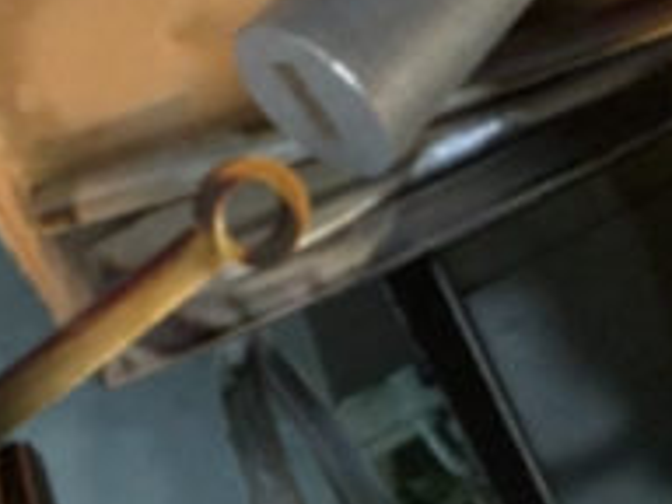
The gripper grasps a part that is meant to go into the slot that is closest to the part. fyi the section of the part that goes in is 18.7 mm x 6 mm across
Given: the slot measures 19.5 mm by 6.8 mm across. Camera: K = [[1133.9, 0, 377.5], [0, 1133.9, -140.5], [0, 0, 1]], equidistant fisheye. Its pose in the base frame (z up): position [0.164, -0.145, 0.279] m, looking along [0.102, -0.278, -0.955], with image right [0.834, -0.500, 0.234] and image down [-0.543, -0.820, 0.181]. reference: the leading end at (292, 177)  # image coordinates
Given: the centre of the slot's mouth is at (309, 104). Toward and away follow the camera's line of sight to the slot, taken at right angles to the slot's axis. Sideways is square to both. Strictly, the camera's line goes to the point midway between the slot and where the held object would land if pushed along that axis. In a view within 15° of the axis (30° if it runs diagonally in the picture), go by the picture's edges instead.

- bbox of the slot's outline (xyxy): [269, 62, 349, 146]
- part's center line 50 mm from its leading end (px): (63, 361)
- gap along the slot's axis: 12.7 mm
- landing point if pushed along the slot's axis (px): (338, 128)
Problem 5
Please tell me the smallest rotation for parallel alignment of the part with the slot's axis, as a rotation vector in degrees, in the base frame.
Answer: [1, 11, 2]
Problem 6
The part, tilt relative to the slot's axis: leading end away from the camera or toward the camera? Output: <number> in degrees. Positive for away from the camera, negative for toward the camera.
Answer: -8
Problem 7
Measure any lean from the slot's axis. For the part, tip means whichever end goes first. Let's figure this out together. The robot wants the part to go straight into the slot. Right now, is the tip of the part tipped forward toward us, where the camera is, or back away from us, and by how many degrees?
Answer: Forward toward us, 8 degrees.
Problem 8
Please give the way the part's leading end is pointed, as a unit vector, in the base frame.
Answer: [0.94, -0.05, -0.35]
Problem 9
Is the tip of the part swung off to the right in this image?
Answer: Yes.
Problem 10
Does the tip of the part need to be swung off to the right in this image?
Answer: No.
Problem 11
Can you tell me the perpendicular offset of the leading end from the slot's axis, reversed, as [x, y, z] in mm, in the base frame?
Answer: [-2.0, 5.3, -3.3]
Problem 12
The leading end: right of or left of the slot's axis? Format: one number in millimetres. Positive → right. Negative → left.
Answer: 6.5
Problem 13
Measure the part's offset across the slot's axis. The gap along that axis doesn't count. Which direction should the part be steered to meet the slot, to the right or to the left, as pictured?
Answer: It should be steered to the left.
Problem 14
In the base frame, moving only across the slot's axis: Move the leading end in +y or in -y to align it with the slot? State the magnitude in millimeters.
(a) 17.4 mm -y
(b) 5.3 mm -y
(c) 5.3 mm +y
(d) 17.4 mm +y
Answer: c
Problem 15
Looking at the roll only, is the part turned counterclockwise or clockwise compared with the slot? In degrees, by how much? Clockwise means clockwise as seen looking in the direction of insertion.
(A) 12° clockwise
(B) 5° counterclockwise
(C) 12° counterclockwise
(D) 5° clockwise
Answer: C
